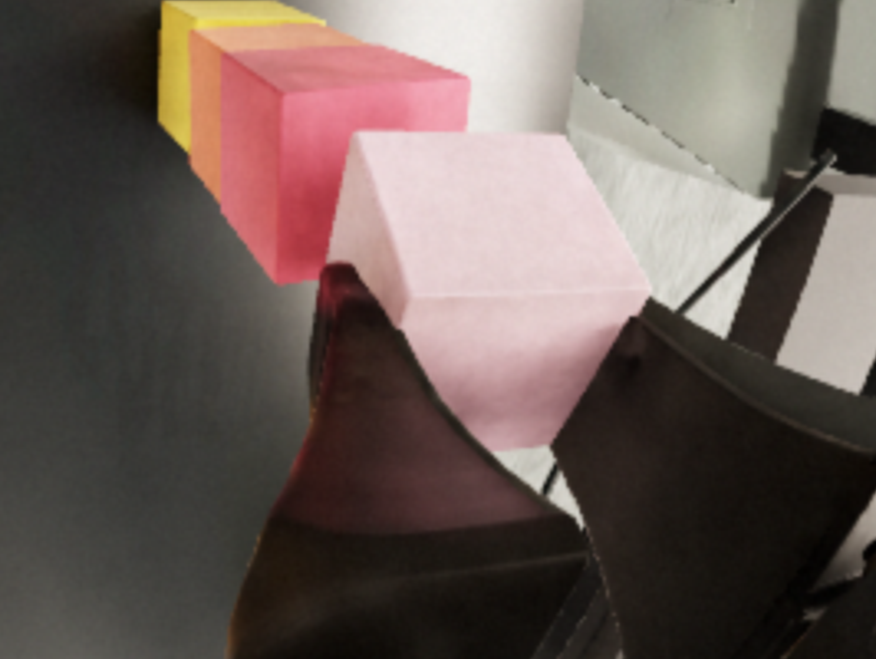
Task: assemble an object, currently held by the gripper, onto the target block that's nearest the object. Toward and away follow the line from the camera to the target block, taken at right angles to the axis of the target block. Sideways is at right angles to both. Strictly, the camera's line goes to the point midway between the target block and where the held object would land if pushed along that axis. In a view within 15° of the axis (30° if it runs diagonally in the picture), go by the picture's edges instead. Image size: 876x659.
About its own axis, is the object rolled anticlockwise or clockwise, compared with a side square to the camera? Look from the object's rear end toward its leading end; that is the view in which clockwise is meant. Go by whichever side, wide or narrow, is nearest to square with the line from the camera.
Clockwise
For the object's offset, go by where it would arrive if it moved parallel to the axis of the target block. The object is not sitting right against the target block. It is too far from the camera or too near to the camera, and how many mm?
Too far from the camera, by 4 mm.
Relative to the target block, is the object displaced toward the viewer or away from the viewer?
Away from the viewer
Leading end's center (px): [437, 218]
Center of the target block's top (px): [377, 182]
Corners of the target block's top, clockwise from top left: [280, 87], [474, 76], [453, 262], [273, 289]
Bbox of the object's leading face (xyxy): [316, 126, 564, 296]
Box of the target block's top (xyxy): [273, 76, 474, 289]
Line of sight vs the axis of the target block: 34.8 degrees
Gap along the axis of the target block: 14 mm
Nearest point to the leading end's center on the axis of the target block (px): [417, 212]
